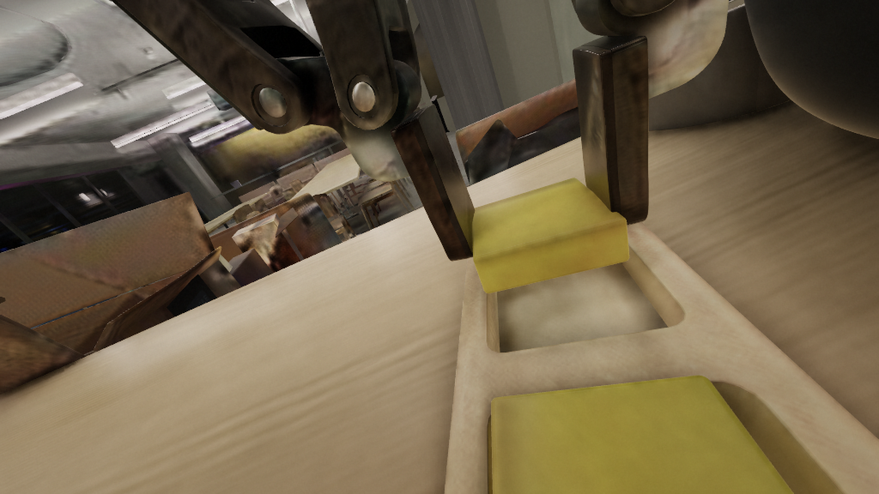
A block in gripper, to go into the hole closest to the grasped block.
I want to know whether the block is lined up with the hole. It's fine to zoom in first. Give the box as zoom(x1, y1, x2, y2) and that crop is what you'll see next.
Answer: zoom(400, 50, 780, 430)
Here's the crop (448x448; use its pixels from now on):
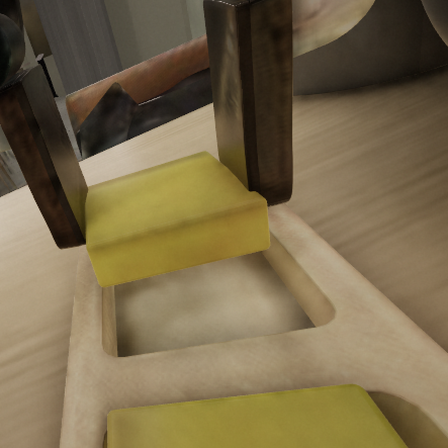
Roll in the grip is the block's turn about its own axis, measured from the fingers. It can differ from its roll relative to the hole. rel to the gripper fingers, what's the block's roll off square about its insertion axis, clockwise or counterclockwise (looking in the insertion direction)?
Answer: counterclockwise
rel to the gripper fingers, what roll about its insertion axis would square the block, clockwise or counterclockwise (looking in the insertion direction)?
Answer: clockwise
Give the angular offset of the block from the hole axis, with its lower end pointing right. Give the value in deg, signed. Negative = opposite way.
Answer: -1
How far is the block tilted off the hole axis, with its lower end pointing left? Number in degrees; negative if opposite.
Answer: 1
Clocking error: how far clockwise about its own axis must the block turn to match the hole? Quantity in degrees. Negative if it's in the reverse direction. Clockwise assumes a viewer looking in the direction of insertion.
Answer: 3
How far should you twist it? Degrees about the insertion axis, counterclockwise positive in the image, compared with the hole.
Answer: -3
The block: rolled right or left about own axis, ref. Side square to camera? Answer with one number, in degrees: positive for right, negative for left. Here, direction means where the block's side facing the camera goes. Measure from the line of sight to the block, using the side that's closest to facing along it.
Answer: 6
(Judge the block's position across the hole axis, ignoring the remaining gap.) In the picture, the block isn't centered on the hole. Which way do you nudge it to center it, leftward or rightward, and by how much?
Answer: Rightward, 2.9 mm
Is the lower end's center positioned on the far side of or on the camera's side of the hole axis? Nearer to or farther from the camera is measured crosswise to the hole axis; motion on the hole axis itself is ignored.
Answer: far side
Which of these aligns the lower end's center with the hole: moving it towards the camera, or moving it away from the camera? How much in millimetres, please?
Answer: towards, 7.9 mm
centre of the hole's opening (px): (188, 274)
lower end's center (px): (163, 232)
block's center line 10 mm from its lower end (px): (155, 195)
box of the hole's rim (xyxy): [101, 209, 348, 360]
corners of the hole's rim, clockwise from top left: (101, 248), (252, 209), (348, 321), (102, 360)
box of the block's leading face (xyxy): [93, 187, 273, 291]
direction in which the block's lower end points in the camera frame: [0.34, 0.84, 0.43]
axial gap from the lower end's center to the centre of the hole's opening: 7.0 mm
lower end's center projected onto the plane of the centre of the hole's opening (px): (170, 256)
